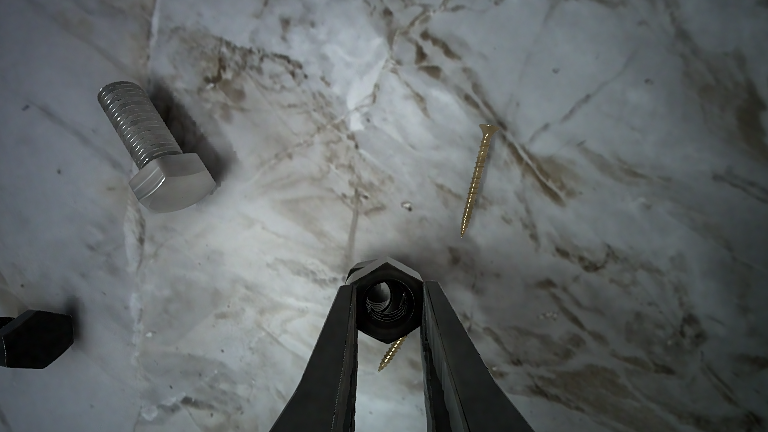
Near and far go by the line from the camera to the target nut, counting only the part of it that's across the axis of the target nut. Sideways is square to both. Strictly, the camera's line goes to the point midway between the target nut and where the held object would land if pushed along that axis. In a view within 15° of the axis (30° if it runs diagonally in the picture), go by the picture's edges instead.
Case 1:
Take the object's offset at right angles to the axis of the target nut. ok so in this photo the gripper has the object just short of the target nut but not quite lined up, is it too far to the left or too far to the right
too far to the right
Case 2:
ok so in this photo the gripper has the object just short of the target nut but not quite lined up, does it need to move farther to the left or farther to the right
farther to the left
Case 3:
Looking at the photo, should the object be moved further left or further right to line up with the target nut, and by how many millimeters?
Further left, 3.6 mm
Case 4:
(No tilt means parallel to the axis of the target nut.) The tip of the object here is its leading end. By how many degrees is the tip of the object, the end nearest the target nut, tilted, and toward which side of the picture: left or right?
9.1° to the left
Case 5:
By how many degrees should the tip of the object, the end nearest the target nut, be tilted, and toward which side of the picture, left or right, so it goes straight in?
9.1° to the right
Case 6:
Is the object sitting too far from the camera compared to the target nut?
No
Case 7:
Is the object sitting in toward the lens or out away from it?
in
